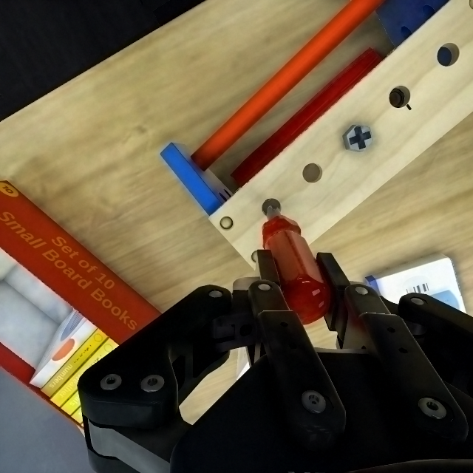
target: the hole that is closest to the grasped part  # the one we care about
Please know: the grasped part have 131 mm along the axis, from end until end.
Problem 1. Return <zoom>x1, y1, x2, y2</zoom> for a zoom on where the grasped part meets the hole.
<zoom>220, 140, 320, 240</zoom>
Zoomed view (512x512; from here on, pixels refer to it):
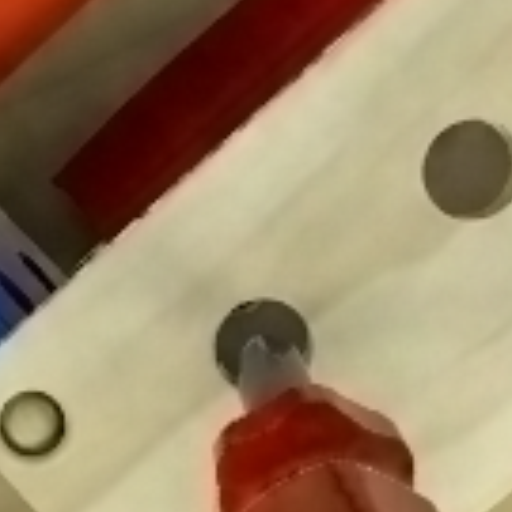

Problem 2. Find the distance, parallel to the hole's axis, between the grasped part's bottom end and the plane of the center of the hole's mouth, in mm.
Unclear from nearly end-on: roughly 0 to 12 mm. A side view would help.

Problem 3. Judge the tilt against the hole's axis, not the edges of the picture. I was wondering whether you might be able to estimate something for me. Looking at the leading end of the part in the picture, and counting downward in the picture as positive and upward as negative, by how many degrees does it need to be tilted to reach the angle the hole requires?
+9.0°

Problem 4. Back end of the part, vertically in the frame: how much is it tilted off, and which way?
9.0°, down

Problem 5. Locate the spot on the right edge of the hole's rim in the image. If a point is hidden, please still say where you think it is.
[312, 347]

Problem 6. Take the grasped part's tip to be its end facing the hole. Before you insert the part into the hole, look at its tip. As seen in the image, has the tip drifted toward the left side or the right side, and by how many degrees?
The left side, 3.3 degrees

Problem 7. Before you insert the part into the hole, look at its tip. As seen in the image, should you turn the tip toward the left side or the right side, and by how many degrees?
The right side, 3.3 degrees

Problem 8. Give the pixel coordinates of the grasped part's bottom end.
[261, 347]

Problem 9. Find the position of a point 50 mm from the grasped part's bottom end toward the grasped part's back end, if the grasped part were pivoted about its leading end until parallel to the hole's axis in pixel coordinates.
[282, 409]

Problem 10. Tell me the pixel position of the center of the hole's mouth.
[263, 347]

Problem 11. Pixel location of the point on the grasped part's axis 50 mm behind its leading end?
[303, 470]

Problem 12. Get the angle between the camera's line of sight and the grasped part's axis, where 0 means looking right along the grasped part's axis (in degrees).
19.1 degrees

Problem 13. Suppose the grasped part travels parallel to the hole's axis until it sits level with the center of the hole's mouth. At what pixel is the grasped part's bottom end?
[260, 344]

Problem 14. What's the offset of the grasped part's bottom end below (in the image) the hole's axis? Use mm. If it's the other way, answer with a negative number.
-0.4

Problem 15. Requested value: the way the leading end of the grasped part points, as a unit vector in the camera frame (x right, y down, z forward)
[-0.01, -0.39, 0.92]
